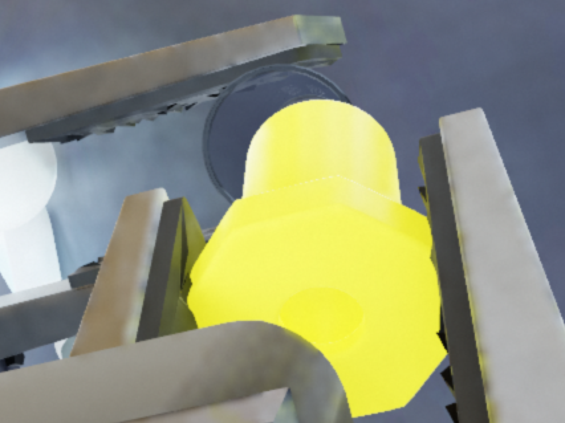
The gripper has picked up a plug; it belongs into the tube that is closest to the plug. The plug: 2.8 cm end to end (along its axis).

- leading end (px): (320, 164)
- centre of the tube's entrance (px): (281, 144)
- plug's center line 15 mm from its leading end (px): (321, 240)
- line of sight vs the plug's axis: 30 deg
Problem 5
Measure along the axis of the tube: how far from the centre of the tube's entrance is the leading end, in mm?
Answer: Can't tell exactly when looking along the axis: about 0 to 15 mm. A side view would help.
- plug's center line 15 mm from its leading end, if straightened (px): (318, 168)
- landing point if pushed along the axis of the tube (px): (322, 161)
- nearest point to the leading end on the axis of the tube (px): (277, 146)
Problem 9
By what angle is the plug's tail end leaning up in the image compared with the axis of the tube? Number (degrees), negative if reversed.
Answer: -28
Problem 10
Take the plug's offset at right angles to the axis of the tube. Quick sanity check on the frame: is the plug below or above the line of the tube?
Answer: Below
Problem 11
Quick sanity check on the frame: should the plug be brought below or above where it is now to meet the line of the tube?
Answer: Above
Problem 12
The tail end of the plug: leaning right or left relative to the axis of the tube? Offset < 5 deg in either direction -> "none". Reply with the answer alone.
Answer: none
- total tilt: 28 deg
